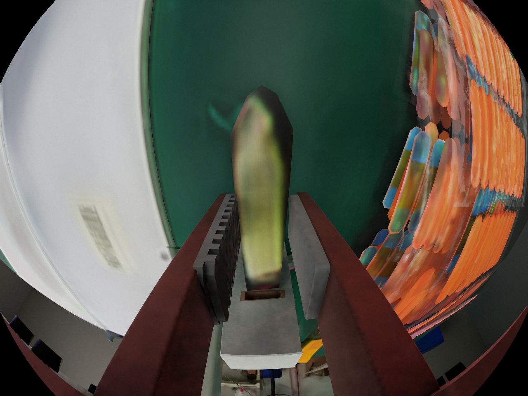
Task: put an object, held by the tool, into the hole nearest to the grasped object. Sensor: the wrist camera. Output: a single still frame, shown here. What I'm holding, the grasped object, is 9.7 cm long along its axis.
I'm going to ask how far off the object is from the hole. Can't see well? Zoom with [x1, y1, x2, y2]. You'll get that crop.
[170, 170, 330, 330]
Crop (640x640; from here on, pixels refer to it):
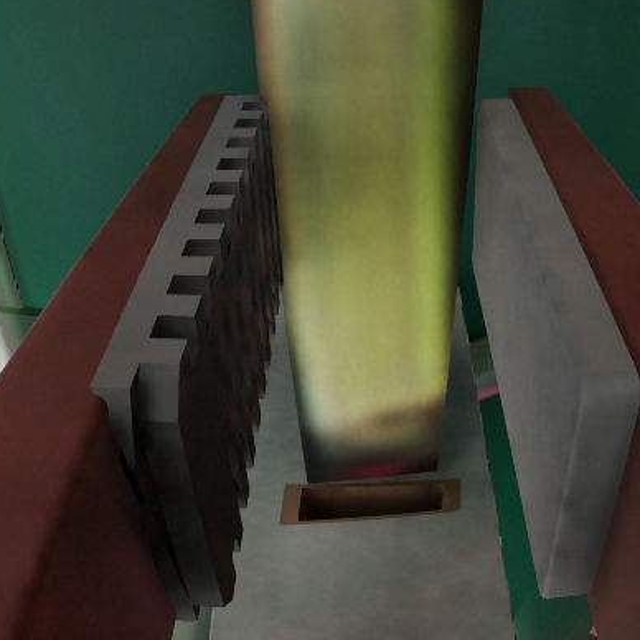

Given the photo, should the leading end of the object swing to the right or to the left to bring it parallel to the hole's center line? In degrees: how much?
0°

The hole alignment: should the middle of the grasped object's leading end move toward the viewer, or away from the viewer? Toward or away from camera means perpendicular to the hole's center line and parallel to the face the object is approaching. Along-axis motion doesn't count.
Toward

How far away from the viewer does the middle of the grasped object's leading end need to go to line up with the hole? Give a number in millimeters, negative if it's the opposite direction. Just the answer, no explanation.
-5.3

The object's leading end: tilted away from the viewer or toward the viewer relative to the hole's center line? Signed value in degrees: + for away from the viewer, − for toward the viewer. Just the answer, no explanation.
1

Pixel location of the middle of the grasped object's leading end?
[373, 469]

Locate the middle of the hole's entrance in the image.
[371, 503]

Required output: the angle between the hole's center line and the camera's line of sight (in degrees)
32°

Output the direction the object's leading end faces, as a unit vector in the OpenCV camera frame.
[0.01, 0.86, 0.51]

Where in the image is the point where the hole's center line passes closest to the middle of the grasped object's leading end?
[371, 501]

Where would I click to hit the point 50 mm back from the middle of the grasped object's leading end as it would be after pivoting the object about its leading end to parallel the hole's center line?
[366, 170]

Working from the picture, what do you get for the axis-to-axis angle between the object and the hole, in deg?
1°
